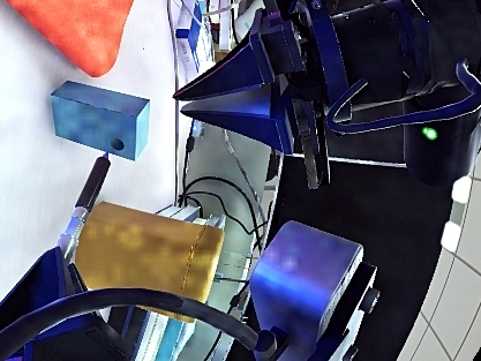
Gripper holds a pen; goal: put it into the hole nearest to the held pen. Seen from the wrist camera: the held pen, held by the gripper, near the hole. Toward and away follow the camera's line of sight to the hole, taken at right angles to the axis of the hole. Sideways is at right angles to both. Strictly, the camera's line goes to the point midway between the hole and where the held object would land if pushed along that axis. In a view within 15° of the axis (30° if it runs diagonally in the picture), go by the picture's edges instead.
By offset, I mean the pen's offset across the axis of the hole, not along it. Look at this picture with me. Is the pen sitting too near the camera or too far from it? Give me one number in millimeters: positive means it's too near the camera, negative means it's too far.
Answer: +4.2 mm

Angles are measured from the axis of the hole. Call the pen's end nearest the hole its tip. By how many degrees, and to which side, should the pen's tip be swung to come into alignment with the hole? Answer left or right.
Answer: 10.8 degrees, right

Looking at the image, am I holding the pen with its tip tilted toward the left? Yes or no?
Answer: Yes

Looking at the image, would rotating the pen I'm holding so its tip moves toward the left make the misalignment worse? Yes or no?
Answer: Yes

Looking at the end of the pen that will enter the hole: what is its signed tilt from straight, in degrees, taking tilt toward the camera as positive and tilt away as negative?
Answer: -5.9°

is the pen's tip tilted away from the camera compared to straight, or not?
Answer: yes

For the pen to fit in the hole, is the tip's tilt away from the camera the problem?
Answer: Yes
